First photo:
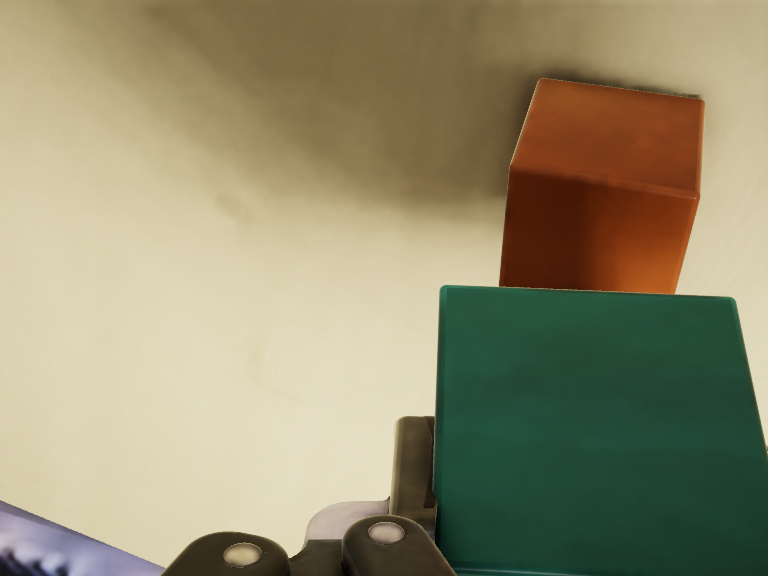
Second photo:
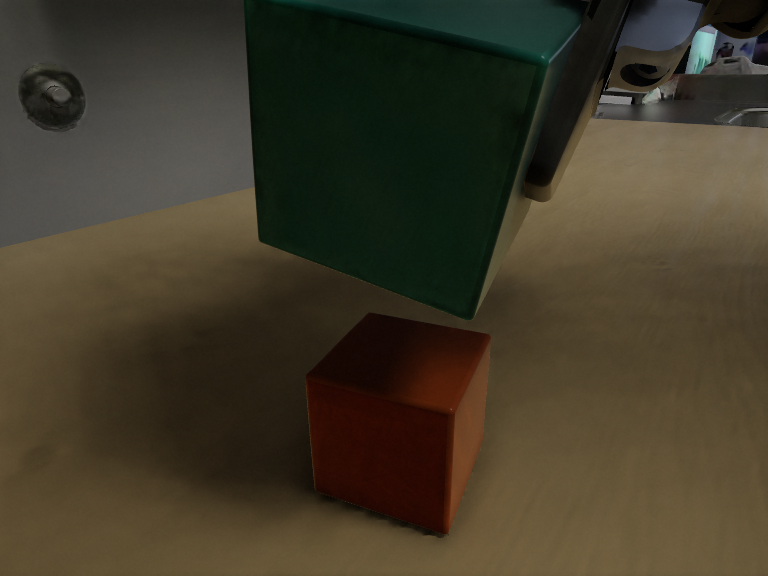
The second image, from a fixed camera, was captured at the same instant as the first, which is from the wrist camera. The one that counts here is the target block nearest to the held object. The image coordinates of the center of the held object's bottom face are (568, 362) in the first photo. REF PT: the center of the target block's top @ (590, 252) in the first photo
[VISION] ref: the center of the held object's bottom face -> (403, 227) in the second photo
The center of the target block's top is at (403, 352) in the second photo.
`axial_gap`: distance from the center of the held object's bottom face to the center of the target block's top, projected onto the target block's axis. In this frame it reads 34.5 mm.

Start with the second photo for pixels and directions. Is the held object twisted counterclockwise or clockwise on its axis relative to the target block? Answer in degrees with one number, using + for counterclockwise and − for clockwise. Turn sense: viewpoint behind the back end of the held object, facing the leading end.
-1
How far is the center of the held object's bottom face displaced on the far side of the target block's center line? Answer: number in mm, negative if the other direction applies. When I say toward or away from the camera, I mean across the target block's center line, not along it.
+0.5
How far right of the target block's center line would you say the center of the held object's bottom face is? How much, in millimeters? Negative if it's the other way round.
+0.1
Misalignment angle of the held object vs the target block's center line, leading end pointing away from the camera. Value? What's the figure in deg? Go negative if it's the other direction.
+15
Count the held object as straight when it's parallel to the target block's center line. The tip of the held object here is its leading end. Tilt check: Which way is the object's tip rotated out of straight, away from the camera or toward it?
The tip is rotated 15° away from the camera.
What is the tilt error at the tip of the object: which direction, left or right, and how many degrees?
Left, 7°
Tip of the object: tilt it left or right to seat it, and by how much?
Right by 7°
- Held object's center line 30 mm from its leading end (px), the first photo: (576, 510)
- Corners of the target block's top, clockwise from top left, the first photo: (508, 164), (704, 195), (665, 333), (494, 301)
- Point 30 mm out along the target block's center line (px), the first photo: (571, 348)
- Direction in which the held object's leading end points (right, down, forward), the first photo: [0.07, -0.81, 0.59]
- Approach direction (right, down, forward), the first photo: [0.28, -0.65, 0.71]
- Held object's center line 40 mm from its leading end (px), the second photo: (428, 53)
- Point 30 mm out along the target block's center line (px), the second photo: (403, 245)
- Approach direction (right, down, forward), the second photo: [0.02, 0.91, 0.40]
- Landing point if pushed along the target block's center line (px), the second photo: (404, 351)
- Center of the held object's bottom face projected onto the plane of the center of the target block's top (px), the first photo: (590, 251)
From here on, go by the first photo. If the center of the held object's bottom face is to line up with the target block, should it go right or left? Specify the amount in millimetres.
Right, 0.1 mm
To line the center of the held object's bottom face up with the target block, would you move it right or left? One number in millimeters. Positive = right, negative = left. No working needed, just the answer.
+0.1
